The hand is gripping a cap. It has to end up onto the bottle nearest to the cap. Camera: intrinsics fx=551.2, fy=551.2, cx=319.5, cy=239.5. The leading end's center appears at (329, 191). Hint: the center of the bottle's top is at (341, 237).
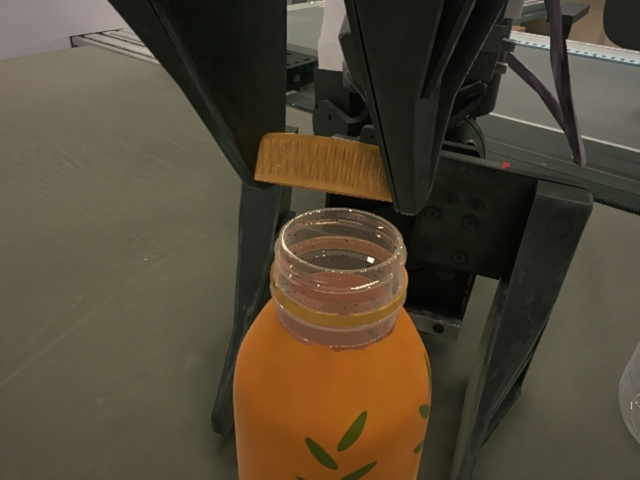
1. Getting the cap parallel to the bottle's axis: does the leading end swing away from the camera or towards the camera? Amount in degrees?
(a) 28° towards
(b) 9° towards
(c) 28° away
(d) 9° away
c

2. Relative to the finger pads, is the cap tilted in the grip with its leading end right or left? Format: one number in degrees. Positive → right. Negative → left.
0

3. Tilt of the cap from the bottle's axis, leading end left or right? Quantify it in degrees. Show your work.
Leading end at (329, 191)
10 mm back along its center line: (335, 154)
If it were straight, that would be at (331, 156)
The difference has a component of 3.9 px right
At about 3.84 px/mm, that's 3.9 / 3.84 = 1.0 mm
Its rear end leans asin(1.0 / 10) = 6° that way, so its leading end points left
Answer: Left, 6°

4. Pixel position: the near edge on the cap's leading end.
(333, 190)

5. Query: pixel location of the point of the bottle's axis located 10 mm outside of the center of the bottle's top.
(343, 205)

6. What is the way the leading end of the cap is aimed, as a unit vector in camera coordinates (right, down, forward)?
[-0.15, 0.99, 0.07]

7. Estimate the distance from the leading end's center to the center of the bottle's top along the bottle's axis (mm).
13.5 mm

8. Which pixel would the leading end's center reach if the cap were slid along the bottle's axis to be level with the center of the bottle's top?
(327, 234)
